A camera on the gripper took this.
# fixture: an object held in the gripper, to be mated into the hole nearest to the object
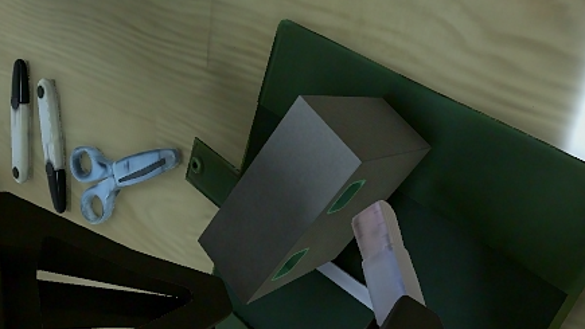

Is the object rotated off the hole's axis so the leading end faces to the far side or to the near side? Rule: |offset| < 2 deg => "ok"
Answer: Far side
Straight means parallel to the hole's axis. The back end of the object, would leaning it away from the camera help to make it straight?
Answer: Yes
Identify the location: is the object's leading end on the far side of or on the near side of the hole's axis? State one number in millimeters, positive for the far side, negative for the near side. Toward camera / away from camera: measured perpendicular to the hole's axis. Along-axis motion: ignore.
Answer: 0.7
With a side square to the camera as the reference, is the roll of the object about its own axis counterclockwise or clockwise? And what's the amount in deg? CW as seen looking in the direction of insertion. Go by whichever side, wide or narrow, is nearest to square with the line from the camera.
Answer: Counterclockwise, 30 deg
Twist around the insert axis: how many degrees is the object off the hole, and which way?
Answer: 9°, clockwise
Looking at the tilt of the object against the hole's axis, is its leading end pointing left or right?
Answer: Right
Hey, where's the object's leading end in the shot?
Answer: (370, 210)
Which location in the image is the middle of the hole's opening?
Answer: (346, 196)
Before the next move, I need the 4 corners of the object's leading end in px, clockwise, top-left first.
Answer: (349, 216), (378, 196), (391, 204), (363, 222)
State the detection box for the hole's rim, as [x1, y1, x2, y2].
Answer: [326, 180, 366, 213]
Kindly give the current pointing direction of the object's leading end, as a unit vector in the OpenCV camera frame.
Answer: [-0.24, -0.71, 0.66]
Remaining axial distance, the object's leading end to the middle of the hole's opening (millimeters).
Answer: 10.0 mm
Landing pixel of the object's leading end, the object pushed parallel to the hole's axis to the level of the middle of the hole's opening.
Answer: (353, 190)
